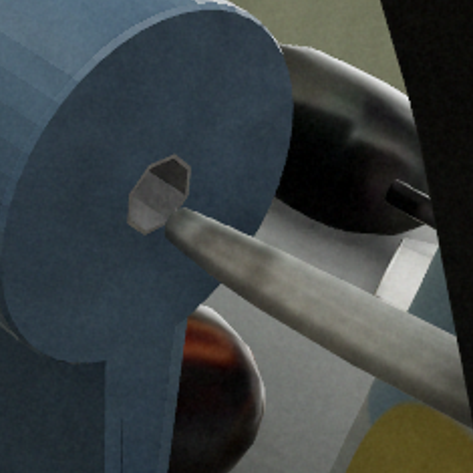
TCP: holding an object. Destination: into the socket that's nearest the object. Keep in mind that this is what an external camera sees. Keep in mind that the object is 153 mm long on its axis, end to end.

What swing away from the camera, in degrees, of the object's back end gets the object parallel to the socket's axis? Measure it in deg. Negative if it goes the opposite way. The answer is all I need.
-1
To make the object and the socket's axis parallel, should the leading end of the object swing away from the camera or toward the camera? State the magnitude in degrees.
1° away
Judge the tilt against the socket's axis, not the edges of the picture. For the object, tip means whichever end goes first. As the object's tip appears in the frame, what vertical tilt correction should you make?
Tip tilted up
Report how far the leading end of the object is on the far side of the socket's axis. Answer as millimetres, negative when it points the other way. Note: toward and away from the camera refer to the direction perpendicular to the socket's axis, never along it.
-0.7
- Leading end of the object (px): (173, 222)
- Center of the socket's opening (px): (159, 194)
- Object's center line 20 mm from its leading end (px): (335, 317)
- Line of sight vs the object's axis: 57°
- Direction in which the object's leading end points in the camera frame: [-0.80, -0.47, 0.37]
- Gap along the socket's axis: 3.6 mm
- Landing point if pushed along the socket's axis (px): (147, 205)
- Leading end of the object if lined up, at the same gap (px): (185, 212)
